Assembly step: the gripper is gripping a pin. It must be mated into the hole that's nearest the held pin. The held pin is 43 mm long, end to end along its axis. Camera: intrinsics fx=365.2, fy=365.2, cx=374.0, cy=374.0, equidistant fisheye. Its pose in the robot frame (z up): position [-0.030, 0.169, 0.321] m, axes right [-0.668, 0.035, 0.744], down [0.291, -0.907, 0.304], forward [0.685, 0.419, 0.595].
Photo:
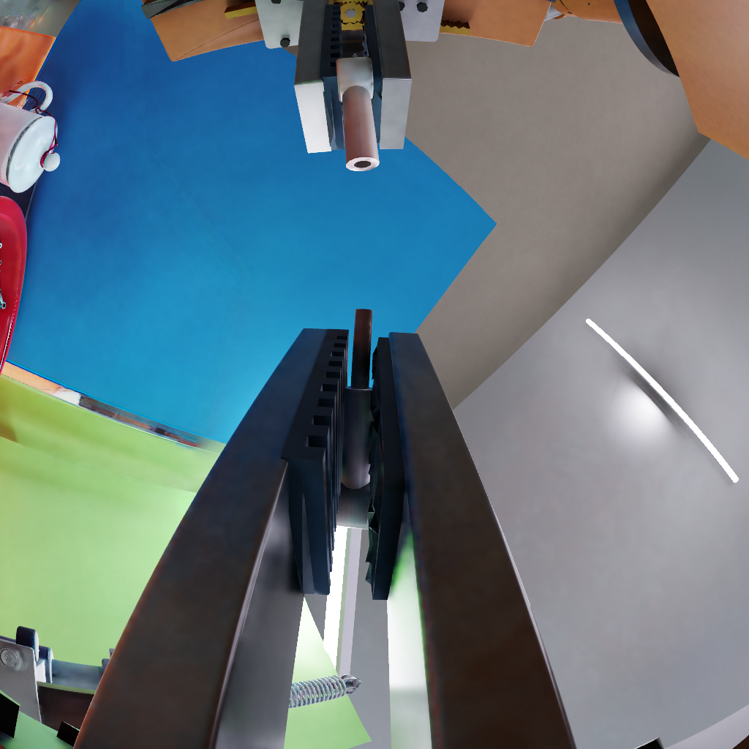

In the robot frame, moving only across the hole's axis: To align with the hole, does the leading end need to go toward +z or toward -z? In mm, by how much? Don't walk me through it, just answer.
-z, 0.5 mm
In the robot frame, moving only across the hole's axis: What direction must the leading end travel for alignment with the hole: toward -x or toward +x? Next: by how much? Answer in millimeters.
-x, 2.0 mm
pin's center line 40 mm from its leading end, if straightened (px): (373, 511)
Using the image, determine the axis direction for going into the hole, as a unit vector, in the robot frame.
[-0.32, 0.87, -0.39]
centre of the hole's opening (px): (362, 163)
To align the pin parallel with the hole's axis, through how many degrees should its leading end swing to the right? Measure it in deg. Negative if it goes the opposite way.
-6
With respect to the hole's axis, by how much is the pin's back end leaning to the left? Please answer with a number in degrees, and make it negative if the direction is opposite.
6
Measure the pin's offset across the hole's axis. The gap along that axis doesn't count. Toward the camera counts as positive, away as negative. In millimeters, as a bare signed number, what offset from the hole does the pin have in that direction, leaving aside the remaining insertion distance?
-2.1
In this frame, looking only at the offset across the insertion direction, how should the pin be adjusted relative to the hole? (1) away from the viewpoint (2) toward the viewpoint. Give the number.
2
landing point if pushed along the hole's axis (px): (358, 168)
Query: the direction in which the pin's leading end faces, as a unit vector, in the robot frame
[-0.37, 0.88, -0.30]
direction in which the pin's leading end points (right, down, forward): [0.06, -1.00, -0.07]
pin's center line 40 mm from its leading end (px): (353, 512)
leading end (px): (364, 308)
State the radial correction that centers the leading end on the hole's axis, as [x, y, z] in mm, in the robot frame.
[-2.0, -1.0, -0.5]
